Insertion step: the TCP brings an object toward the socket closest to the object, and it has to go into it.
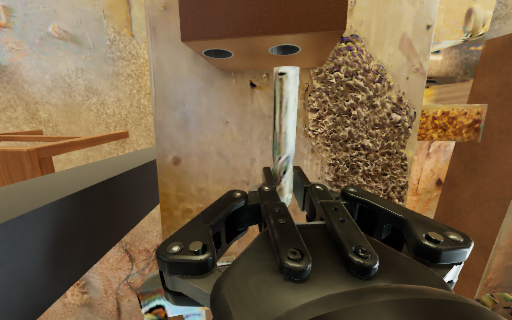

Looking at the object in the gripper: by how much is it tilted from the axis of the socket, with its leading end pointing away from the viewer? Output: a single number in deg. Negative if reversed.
-6
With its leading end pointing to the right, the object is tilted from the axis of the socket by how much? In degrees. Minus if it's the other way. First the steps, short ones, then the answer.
Leading end at [286, 68]
50 mm back along its center line: [283, 138]
If it were straight, that would be at [284, 139]
The difference has a component of 1.2 px to the left
At about 1.32 px/mm, that's 1.2 / 1.32 = 0.9 mm
Its back end leans asin(0.9 / 50) = 1° that way, so its leading end points to the right
So: 1
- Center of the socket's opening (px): [284, 50]
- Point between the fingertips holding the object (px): [280, 176]
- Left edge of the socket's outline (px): [269, 51]
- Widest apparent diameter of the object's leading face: 26 px
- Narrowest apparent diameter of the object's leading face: 3 px
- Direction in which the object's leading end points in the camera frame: [0.00, -0.96, -0.30]
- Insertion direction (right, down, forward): [0.00, -0.98, -0.19]
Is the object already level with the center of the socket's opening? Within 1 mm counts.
No
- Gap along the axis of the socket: 11.3 mm
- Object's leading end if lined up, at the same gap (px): [284, 67]
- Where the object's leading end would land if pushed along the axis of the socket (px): [286, 50]
